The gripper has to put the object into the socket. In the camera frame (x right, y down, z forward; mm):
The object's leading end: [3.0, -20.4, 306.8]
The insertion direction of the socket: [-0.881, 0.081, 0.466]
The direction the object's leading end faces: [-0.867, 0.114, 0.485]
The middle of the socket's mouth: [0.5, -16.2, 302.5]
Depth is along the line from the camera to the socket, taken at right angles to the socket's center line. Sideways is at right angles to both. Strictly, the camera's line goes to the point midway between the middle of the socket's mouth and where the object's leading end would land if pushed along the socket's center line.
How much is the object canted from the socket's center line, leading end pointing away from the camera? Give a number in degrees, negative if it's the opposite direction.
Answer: 1
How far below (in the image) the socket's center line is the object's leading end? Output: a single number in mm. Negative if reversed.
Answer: -3.6
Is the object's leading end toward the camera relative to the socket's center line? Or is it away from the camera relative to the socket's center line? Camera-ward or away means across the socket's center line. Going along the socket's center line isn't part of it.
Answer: Away
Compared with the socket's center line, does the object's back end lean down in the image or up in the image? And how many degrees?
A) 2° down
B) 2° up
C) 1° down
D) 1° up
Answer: B
